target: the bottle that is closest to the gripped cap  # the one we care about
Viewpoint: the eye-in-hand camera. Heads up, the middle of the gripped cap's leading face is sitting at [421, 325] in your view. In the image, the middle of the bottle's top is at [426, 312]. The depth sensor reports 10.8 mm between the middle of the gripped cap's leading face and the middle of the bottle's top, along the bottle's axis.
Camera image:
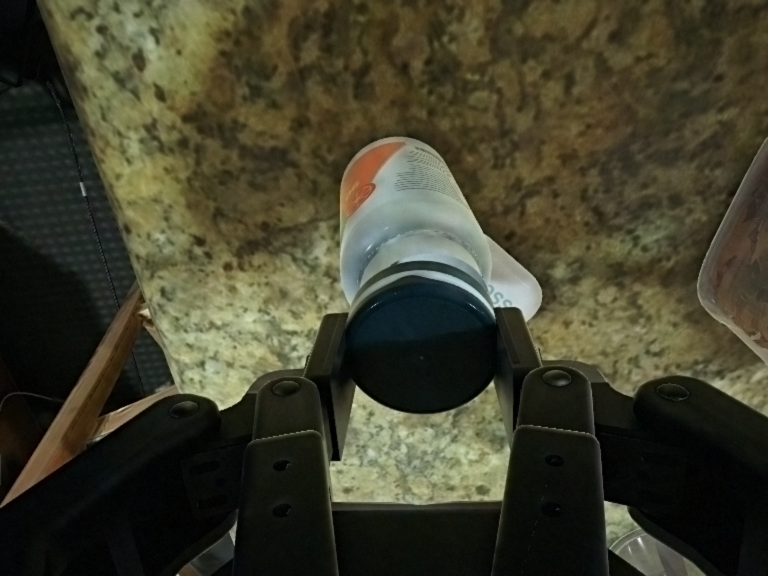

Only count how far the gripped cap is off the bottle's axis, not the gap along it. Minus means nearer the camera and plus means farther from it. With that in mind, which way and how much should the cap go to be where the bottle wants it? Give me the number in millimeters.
+3.2 mm
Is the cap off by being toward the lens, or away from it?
Toward the lens, 3.2 mm.
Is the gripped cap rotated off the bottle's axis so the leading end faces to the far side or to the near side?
far side
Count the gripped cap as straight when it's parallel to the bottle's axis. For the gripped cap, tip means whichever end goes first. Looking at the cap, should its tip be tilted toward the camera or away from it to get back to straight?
toward
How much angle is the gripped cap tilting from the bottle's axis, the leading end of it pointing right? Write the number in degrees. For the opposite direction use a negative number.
6
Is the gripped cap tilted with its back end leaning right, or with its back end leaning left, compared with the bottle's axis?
left
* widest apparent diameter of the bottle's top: 129 px
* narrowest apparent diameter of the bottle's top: 108 px
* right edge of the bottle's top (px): [491, 298]
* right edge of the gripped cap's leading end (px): [495, 314]
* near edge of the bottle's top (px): [414, 255]
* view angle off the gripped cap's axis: 34°
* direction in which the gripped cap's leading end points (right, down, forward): [0.06, -0.50, 0.87]
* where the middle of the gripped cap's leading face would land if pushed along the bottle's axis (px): [417, 304]
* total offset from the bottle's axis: 3.8 mm
